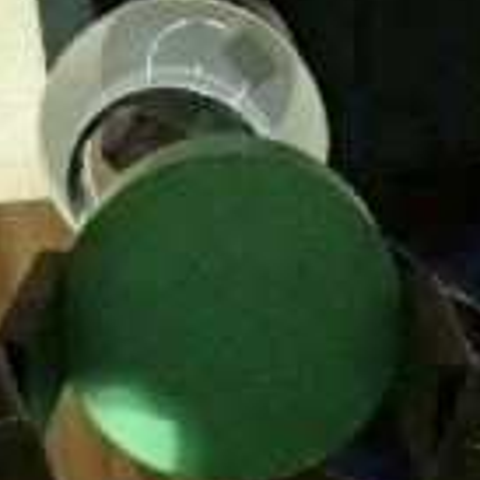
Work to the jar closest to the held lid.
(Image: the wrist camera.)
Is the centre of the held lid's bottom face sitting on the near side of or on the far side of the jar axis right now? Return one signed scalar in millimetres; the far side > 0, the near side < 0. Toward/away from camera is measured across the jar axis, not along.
6
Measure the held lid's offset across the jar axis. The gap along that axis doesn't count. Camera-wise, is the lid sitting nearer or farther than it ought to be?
farther
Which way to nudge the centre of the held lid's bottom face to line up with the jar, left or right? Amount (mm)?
Left, 15 mm
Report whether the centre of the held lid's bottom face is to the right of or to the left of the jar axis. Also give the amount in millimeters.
Right, 15 mm
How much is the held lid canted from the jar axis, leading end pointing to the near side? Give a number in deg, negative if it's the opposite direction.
-5.4
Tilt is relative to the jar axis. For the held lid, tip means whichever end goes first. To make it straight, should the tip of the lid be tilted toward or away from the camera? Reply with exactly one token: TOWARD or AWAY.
TOWARD
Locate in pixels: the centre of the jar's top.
[170, 187]
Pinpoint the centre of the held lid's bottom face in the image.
[228, 289]
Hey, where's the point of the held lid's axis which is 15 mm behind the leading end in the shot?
[229, 318]
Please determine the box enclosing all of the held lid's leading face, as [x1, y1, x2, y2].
[71, 133, 386, 435]
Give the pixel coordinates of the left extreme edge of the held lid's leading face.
[71, 268]
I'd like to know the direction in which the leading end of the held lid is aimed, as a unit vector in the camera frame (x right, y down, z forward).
[0.01, -0.16, 0.99]
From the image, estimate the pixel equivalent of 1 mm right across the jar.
4.3
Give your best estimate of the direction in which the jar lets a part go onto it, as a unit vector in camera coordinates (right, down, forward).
[0.03, -0.25, 0.97]
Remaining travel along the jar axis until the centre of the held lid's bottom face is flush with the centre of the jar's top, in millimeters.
Can't tell exactly from this far: probably 29 to 49 mm. A closer look would help.
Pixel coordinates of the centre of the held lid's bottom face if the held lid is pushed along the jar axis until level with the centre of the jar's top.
[230, 220]
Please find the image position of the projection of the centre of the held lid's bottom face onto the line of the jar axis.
[154, 249]
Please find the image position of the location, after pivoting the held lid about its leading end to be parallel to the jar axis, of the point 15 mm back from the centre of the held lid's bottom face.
[228, 326]
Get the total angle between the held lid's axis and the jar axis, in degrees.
5.4°
